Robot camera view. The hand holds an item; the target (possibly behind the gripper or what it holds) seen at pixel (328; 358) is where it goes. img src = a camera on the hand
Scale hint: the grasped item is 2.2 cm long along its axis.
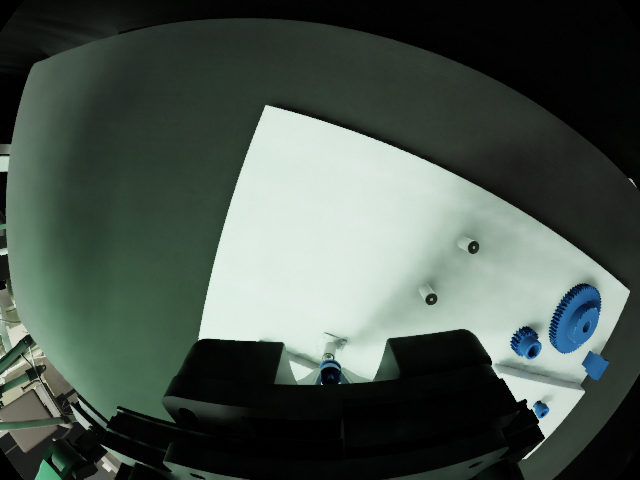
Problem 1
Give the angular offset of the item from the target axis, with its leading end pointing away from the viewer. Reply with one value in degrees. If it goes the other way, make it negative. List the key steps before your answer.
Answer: Leading end at x=330, y=369
20 mm back along its center line: x=330, y=379
If it were straight, that would be at x=326, y=388
The difference has a component of 8.3 px toward the viewer
At about 1.25 px/mm, that's 8.3 / 1.25 = 6.6 mm
Its rear end leans asin(6.6 / 20) = 19° that way, so its leading end points away from the viewer
=> 19
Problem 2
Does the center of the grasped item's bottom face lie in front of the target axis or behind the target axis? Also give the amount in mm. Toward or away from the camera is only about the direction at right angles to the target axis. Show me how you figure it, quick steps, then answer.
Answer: Leading end at x=330, y=369, target at x=328, y=358
Gap along the axis ≈ 6.6 mm
Pushed straight on, it lands at x=331, y=363
Its miss has a component of 4.2 px away from the viewer
Scale that way ≈ 1.18 px/mm
Offset = 4.2 / 1.18 = 3.6 mm
=> Behind, 3.6 mm
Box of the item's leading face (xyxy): [319, 358, 341, 379]
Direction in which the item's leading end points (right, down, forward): [0.03, 0.16, 0.99]
